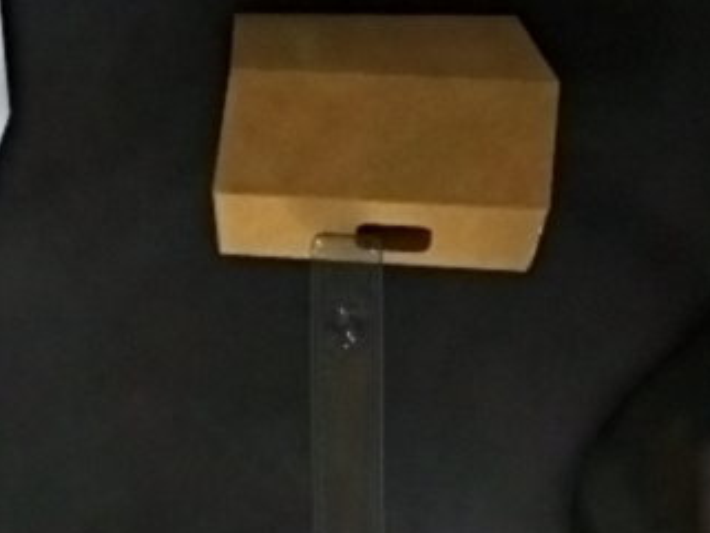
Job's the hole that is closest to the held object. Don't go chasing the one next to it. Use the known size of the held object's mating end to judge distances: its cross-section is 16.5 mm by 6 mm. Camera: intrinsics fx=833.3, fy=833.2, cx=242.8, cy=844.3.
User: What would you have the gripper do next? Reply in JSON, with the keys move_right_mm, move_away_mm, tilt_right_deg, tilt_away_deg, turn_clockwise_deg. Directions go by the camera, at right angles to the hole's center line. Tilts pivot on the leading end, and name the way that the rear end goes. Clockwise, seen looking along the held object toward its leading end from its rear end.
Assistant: {"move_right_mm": 10.2, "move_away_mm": 0.3, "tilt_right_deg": -7, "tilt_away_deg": -3, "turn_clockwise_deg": -7}
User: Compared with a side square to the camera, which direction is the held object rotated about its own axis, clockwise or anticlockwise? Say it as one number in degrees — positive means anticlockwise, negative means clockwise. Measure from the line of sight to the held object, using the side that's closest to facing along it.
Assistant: -11.9
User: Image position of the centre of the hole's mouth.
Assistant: (393, 238)
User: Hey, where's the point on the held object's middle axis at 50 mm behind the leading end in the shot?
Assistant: (351, 453)
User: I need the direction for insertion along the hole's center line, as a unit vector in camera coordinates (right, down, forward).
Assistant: [0.12, -0.98, 0.14]
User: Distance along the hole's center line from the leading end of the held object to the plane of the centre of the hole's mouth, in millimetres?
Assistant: 1.5 mm
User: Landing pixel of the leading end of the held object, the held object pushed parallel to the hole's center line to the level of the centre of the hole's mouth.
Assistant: (347, 234)
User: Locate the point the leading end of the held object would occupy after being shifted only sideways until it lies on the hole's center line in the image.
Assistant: (392, 244)
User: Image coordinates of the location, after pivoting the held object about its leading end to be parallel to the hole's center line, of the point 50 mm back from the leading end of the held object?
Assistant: (322, 446)
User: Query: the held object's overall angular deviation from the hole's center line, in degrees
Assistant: 7.6°
